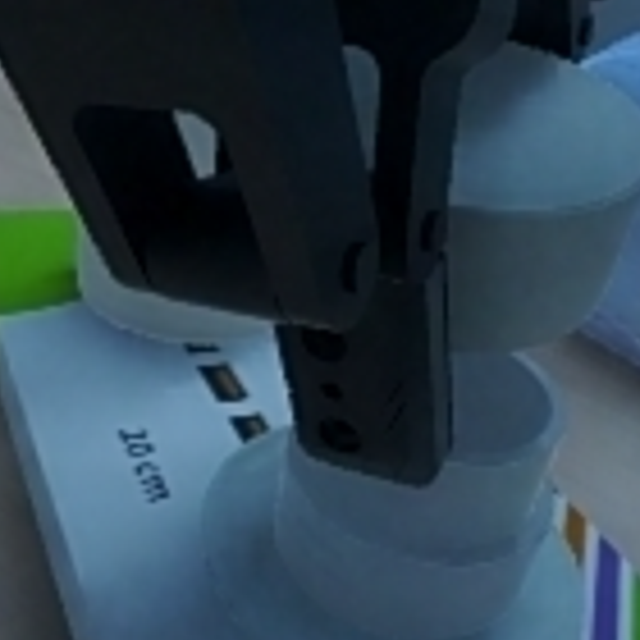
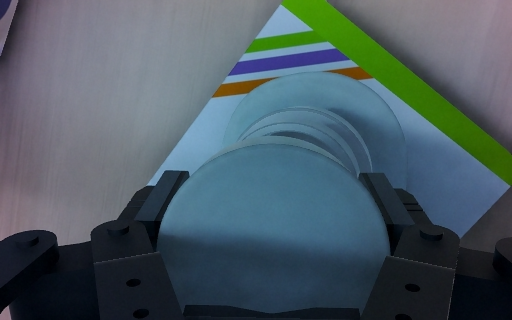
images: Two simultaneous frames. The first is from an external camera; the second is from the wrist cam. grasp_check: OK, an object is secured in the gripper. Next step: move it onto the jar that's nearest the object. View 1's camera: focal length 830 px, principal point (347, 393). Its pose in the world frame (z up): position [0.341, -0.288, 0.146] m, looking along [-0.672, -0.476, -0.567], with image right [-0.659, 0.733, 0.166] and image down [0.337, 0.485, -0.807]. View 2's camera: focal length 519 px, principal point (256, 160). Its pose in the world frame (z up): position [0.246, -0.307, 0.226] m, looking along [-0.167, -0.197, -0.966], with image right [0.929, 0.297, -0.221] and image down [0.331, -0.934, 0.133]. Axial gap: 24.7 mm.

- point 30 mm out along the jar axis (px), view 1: (490, 224)
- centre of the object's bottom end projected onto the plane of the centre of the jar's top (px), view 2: (287, 213)
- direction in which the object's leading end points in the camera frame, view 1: [-0.10, 0.70, 0.71]
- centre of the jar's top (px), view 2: (288, 192)
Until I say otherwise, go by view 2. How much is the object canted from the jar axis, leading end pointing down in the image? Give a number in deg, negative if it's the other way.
1
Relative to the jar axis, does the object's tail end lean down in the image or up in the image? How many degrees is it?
1° up
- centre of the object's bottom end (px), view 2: (272, 234)
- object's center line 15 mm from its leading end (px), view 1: (460, 157)
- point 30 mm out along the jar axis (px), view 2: (269, 214)
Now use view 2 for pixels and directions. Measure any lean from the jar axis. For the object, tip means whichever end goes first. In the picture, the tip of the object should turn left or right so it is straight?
right
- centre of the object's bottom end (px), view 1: (442, 241)
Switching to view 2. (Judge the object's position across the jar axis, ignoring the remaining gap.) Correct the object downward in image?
No
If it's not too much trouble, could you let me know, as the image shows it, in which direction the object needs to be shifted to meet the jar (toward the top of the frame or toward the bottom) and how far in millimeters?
Toward the top of the frame, 6.8 mm
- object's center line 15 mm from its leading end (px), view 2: (272, 250)
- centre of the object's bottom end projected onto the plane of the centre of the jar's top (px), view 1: (409, 368)
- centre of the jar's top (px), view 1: (445, 382)
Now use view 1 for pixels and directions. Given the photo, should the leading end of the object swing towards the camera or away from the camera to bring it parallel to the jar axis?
towards
